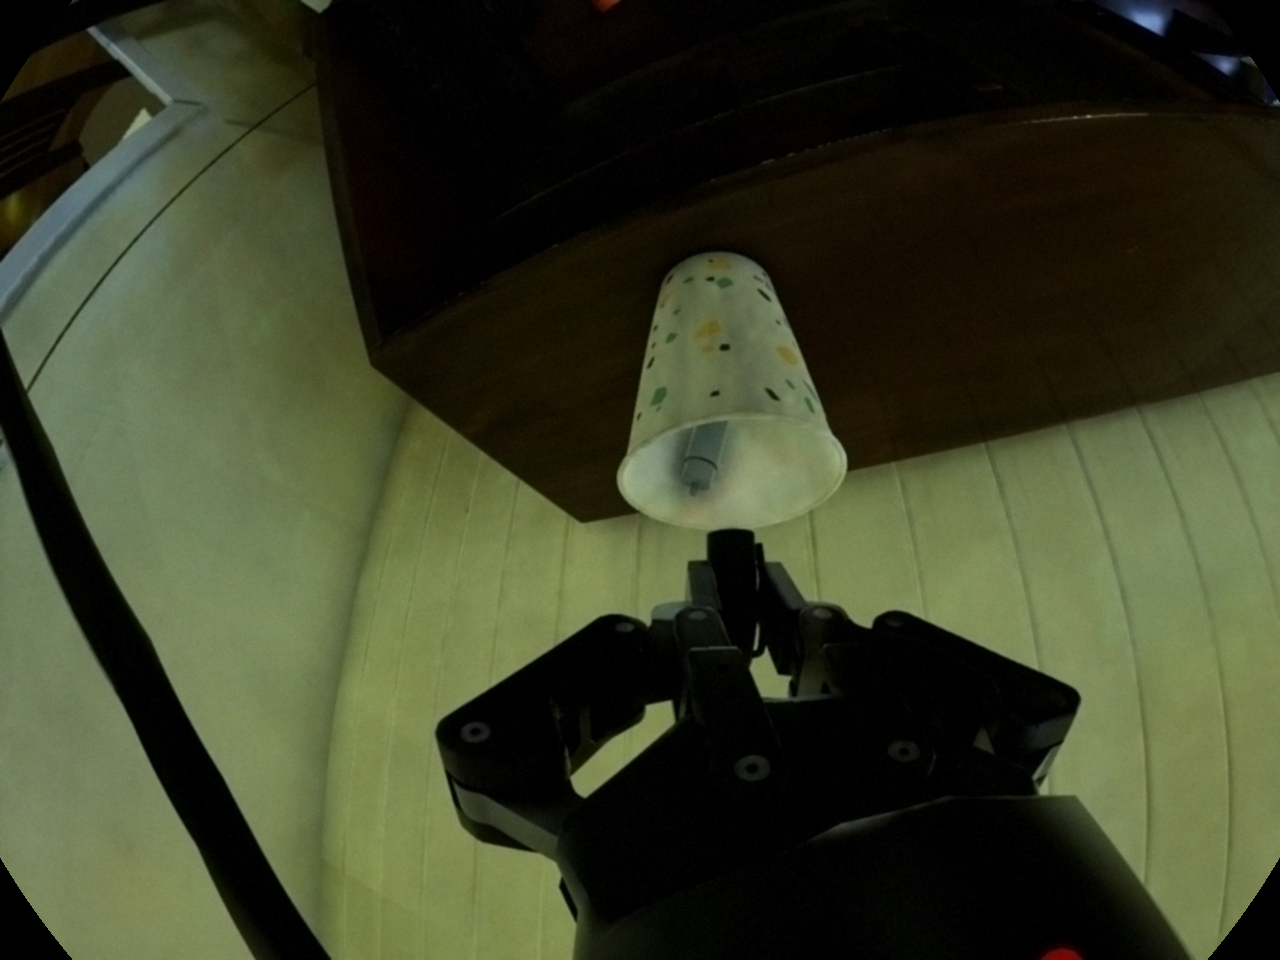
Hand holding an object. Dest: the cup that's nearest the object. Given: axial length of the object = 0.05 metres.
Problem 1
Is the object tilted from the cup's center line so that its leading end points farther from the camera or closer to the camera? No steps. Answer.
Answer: Closer
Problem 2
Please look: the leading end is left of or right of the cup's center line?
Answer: Left
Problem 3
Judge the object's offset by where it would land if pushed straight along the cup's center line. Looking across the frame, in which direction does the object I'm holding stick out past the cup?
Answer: To the left.
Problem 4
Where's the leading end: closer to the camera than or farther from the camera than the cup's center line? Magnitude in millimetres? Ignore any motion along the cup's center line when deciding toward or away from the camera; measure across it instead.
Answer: Closer, 9 mm
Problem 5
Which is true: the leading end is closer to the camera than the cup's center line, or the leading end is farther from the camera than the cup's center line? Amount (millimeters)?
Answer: Closer, 9 mm
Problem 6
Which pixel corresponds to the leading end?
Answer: [730, 535]
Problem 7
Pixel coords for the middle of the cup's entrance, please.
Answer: [732, 483]
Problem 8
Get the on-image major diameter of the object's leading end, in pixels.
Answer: 49 px
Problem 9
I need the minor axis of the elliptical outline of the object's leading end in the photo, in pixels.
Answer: 13 px
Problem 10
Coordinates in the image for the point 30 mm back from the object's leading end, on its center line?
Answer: [732, 620]
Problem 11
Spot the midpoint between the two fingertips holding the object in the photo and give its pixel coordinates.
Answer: [733, 590]
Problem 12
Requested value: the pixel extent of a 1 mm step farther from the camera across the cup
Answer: 1.3
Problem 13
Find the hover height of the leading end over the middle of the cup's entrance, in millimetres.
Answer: 26 mm
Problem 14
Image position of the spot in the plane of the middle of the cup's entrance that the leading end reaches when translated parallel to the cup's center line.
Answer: [727, 471]
